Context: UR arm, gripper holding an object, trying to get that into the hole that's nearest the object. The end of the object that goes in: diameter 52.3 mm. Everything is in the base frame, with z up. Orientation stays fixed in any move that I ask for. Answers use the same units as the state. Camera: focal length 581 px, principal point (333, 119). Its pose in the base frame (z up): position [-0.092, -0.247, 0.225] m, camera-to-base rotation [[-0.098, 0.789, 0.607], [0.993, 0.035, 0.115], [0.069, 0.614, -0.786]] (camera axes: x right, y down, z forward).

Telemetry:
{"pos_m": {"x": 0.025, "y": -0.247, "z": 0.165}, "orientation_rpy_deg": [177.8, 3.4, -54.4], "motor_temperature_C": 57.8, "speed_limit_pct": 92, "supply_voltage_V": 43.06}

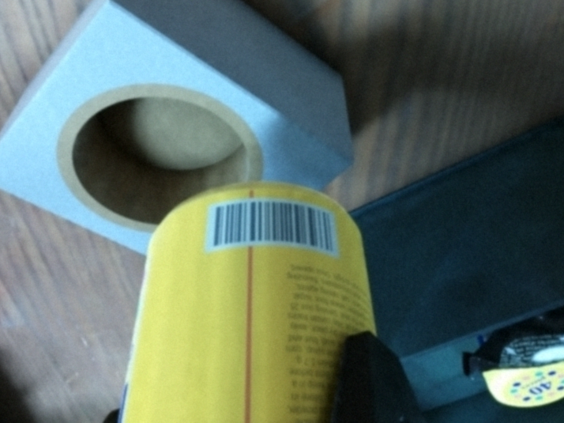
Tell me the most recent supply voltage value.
43.06 V
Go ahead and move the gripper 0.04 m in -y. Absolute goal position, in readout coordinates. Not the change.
{"x": 0.025, "y": -0.287, "z": 0.165}
